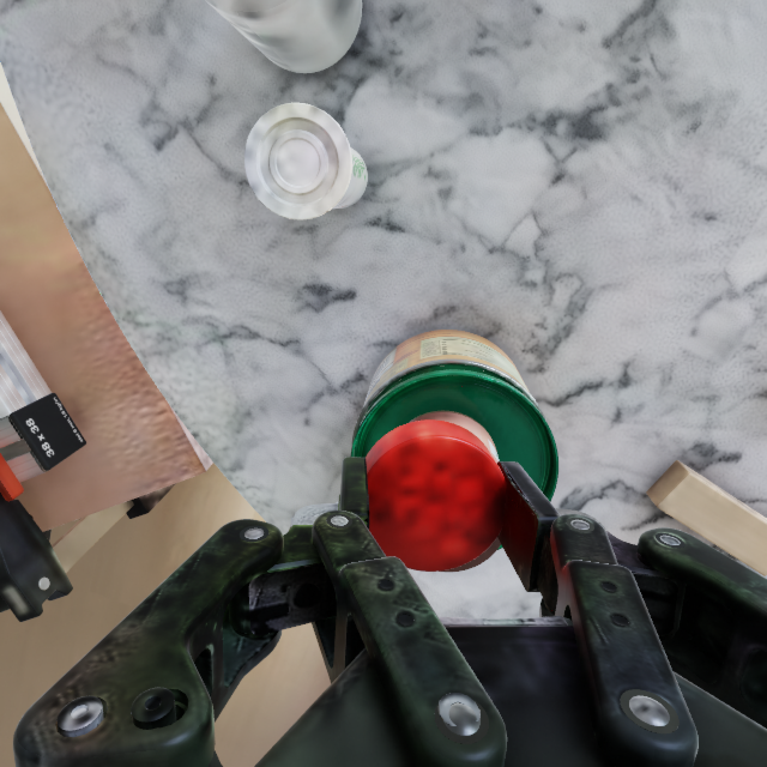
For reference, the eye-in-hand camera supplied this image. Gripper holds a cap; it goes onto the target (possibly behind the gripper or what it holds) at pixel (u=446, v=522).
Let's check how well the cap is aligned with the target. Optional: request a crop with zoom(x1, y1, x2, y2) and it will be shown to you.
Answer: zoom(270, 290, 610, 630)
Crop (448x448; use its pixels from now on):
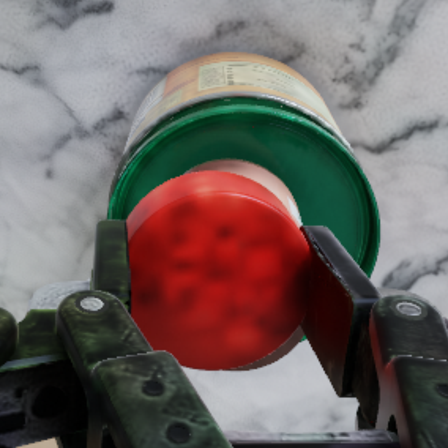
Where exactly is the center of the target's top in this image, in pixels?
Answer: (233, 306)
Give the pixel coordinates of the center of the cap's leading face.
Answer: (208, 257)
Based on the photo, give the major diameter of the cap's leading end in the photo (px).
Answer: 184 px
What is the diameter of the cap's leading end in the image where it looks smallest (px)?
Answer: 166 px
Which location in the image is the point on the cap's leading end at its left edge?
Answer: (116, 264)
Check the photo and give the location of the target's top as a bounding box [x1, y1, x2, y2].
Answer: [155, 235, 312, 372]
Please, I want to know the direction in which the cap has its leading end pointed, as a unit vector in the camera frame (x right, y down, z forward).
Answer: [-0.05, -0.26, 0.96]
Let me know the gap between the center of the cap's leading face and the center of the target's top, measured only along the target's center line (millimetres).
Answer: 5.8 mm
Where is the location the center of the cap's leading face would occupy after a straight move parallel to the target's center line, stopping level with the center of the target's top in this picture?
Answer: (208, 245)
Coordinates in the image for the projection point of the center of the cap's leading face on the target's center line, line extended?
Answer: (234, 319)
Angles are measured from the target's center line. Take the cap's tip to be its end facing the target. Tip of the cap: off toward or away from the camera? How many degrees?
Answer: Away, 2.6°
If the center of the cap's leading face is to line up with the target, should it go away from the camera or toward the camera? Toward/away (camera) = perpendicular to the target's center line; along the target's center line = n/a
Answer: Away
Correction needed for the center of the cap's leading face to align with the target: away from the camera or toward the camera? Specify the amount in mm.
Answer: Away, 17.2 mm
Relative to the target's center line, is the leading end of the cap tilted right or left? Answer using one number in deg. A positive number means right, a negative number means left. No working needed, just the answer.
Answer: -7.5
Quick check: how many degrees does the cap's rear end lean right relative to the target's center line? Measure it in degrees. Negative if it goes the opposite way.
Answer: 7.5
